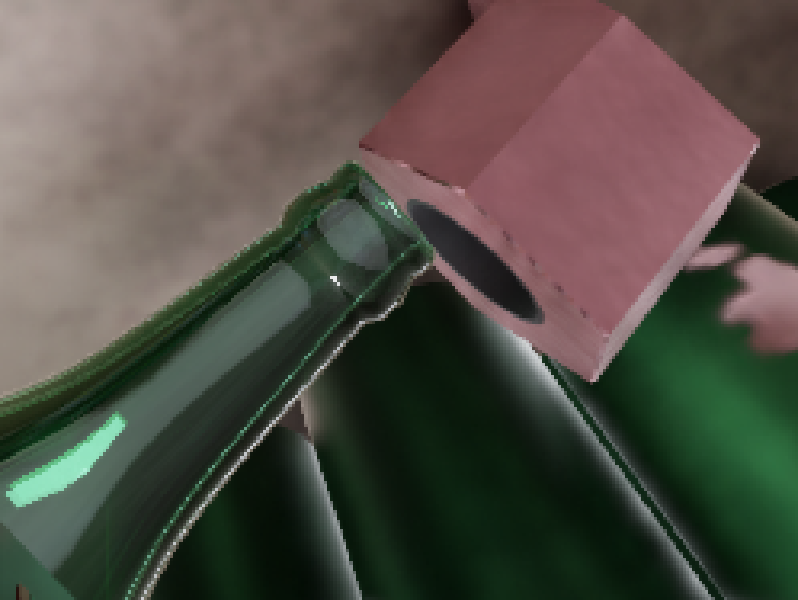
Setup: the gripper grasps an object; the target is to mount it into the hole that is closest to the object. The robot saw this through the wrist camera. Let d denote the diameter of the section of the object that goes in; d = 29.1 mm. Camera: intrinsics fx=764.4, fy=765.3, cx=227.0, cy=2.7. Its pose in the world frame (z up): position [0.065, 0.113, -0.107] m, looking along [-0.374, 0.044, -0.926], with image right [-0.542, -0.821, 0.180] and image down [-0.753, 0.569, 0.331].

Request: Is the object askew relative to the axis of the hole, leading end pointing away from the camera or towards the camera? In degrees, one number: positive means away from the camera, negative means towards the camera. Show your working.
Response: If it were straight, the object would be seen about 77° from end-on
It's seen about 86° from end-on
Its tail end leans 86 - 77 = 9° away from the camera, so its leading end points towards the camera
Final answer: -9
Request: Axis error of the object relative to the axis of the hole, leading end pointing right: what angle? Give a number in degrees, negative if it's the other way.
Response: 6
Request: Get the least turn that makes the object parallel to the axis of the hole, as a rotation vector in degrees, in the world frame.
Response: [11, 1, -3]
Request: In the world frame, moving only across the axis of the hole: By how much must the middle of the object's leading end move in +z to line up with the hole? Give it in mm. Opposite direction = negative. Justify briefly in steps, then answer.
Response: Move right ≈ 17.7 mm, along [-0.70, -0.23, 0.67]
Move away from the camera ≈ 0.0 mm, along [-0.71, 0.23, -0.66]
z: 17.7 × 0.67 + 0.0 × -0.66 = 11.9 mm
Final answer: 11.9
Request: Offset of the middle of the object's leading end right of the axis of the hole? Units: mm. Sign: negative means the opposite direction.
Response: -17.7
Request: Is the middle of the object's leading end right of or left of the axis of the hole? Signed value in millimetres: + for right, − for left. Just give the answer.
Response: -17.7
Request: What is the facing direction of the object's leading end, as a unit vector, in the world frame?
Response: [0.05, -0.99, -0.15]
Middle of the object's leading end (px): [393, 205]
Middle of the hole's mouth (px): [470, 260]
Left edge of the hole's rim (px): [411, 206]
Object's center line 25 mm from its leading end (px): [302, 287]
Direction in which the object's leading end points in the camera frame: [0.76, -0.65, 0.07]
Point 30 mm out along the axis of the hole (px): [369, 377]
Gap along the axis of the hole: 2.6 mm
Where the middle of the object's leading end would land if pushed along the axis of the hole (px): [401, 197]
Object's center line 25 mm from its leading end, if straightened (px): [310, 296]
